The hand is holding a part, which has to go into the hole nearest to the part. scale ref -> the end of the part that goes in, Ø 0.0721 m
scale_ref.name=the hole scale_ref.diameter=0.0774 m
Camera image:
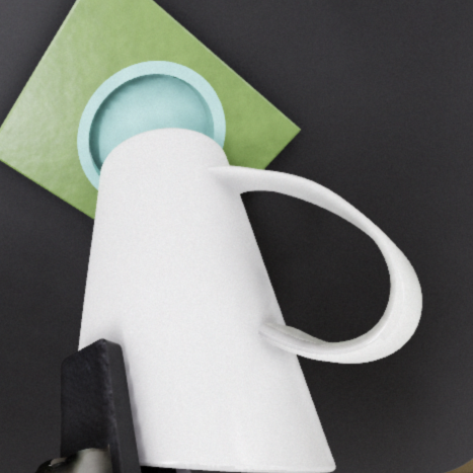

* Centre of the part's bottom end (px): (161, 172)
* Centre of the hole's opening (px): (151, 141)
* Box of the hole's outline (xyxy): [89, 74, 214, 199]
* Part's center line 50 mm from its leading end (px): (169, 251)
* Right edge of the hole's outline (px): (214, 141)
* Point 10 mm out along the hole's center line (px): (154, 145)
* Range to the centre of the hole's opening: 20.0 cm
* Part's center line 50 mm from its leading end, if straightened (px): (185, 208)
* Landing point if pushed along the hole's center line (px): (155, 163)

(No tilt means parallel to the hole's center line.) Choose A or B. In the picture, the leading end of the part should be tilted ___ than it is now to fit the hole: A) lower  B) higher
A

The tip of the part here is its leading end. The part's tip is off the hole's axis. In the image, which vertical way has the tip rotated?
Up

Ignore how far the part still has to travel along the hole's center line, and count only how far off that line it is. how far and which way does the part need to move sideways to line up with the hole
3.6 mm left

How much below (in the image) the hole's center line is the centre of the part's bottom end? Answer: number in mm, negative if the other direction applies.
14.1

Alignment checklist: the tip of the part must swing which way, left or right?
left

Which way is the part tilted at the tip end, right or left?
Right
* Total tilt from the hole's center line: 31°
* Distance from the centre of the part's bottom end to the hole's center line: 14.5 mm
